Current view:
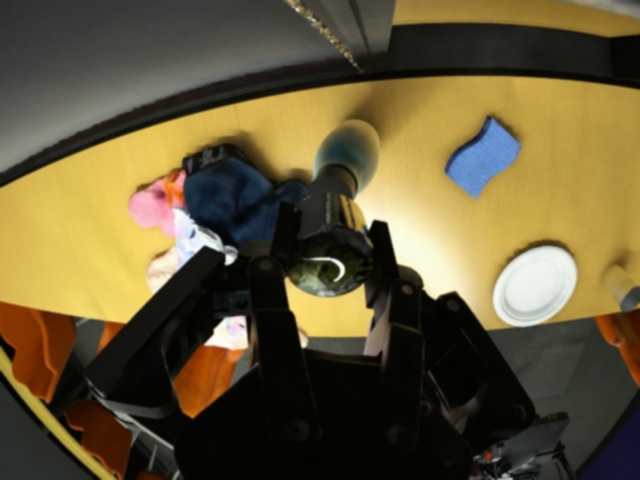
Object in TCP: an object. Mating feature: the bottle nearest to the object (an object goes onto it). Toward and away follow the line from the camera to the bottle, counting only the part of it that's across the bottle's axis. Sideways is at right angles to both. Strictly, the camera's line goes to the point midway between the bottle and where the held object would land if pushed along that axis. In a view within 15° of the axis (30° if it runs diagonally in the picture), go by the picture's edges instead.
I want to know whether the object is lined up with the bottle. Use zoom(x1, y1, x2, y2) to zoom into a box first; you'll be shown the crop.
zoom(260, 90, 470, 300)
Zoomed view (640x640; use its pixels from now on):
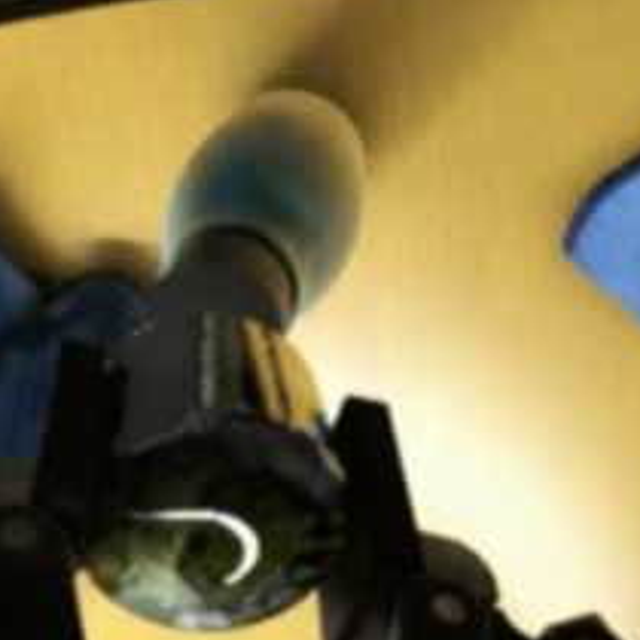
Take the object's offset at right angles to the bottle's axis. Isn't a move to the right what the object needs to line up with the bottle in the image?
No
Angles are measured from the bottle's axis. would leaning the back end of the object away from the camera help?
no
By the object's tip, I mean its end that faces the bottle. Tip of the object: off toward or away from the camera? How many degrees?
Toward, 3°
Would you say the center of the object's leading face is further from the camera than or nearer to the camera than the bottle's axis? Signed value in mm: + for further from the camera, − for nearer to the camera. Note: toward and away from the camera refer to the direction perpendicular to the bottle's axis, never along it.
-13.5
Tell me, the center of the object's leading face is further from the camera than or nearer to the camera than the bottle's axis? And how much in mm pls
13.5 mm nearer
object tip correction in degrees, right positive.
15
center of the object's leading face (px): (201, 419)
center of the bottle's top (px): (210, 330)
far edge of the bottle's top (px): (184, 391)
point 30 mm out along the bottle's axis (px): (188, 377)
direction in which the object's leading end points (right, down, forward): [-0.05, -0.56, 0.82]
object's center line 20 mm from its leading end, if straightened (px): (179, 476)
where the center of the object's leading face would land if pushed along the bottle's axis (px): (253, 289)
